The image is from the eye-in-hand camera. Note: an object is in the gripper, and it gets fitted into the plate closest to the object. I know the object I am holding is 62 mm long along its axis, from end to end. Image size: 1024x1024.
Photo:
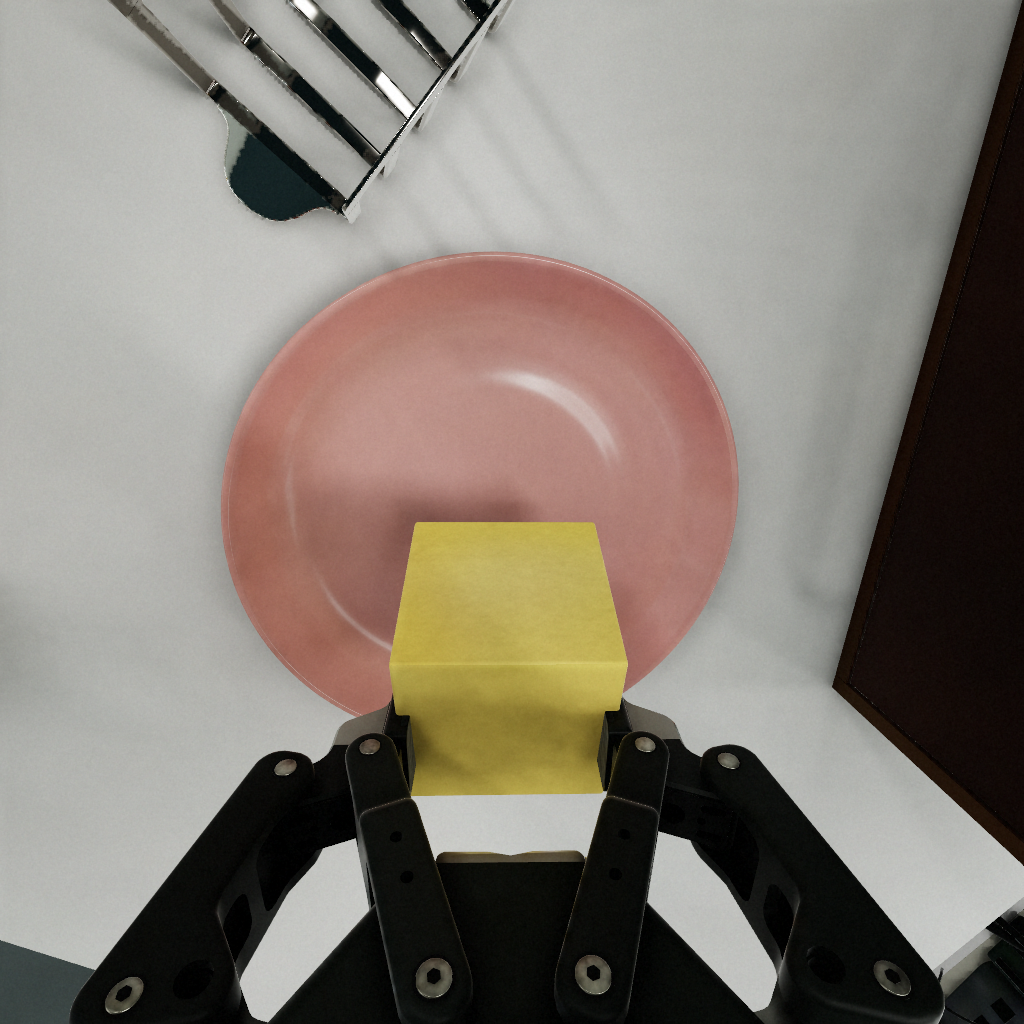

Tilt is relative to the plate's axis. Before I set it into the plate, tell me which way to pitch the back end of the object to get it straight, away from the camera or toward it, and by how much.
Toward the camera by 11°
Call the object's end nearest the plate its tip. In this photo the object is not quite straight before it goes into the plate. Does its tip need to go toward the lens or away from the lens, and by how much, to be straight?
Away from the lens, 11°
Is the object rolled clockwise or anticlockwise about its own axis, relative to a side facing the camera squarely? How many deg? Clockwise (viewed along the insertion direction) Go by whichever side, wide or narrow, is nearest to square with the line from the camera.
Clockwise, 2°
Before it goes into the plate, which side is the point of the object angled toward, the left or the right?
It's angled toward the right.
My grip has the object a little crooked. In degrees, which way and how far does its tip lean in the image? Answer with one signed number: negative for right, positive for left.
-12°
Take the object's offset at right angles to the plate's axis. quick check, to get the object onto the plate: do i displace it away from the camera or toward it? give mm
toward the camera, 12.6 mm
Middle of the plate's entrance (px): [498, 532]
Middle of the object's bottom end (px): [504, 587]
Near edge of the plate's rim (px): [405, 275]
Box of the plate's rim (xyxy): [231, 261, 732, 735]
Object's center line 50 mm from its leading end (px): [506, 702]
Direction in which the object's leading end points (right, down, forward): [-0.03, -0.57, 0.82]
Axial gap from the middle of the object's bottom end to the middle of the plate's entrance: 18.9 mm
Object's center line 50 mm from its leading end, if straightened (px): [531, 668]
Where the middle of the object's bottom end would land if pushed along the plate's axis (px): [496, 564]
